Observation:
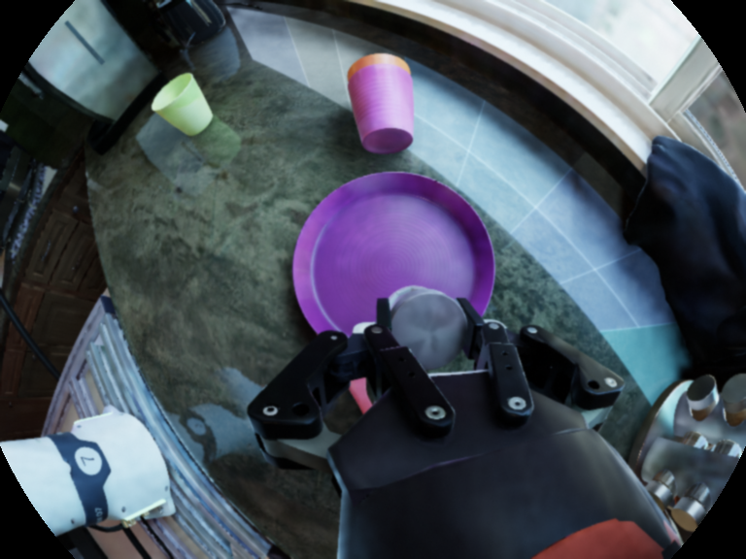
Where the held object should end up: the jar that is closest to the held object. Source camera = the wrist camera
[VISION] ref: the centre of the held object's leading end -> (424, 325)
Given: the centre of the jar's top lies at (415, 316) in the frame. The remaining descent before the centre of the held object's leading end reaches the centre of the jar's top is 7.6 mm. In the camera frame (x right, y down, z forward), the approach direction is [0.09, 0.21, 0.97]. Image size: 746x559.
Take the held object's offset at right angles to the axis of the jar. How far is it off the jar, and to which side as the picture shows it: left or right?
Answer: 5 mm to the right

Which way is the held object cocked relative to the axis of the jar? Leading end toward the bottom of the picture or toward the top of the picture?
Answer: Up

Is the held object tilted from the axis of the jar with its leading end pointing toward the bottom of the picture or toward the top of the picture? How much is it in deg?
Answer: 17° up

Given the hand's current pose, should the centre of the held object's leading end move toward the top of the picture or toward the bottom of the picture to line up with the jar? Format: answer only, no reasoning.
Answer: Up

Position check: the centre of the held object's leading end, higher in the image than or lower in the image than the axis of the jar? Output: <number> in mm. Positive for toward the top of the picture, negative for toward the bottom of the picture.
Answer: -6

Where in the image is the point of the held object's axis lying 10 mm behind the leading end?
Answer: (427, 330)

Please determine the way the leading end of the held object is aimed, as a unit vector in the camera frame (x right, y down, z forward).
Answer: [0.00, -0.09, 1.00]

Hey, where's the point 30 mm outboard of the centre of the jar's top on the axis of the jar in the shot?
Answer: (419, 311)

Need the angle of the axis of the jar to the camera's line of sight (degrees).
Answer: 6

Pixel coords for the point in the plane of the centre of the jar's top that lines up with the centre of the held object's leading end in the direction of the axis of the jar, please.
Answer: (423, 326)
